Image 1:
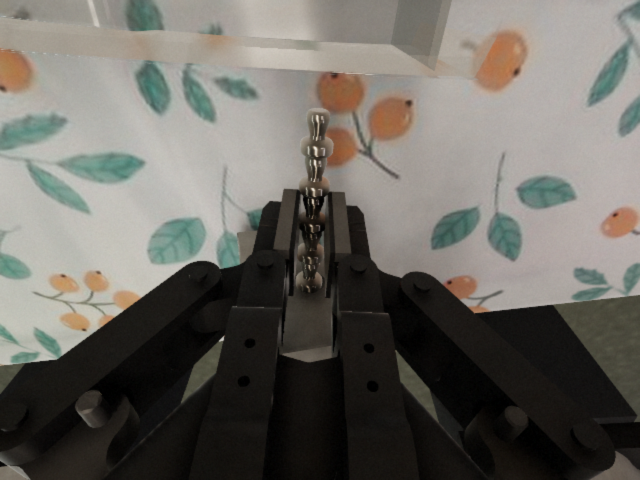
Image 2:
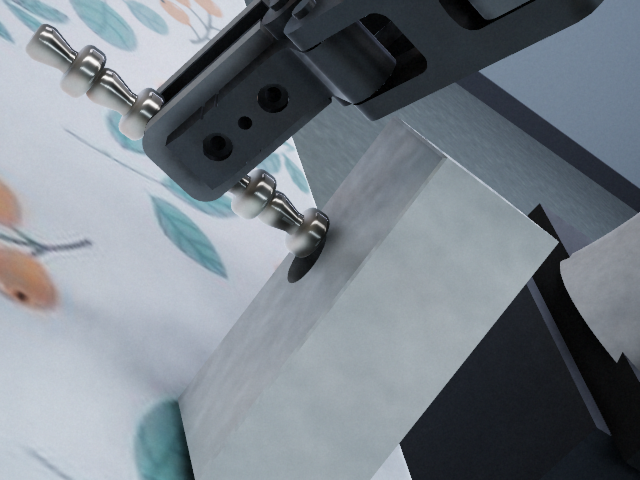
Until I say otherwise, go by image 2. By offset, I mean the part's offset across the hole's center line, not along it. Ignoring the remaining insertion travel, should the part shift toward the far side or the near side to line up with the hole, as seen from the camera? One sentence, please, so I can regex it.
It should shift toward the far side.
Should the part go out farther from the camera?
Yes
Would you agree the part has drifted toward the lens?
Yes
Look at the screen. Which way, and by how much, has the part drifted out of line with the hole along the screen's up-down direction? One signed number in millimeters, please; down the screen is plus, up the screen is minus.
-4.7 mm
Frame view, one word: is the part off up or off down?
up
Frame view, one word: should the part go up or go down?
down
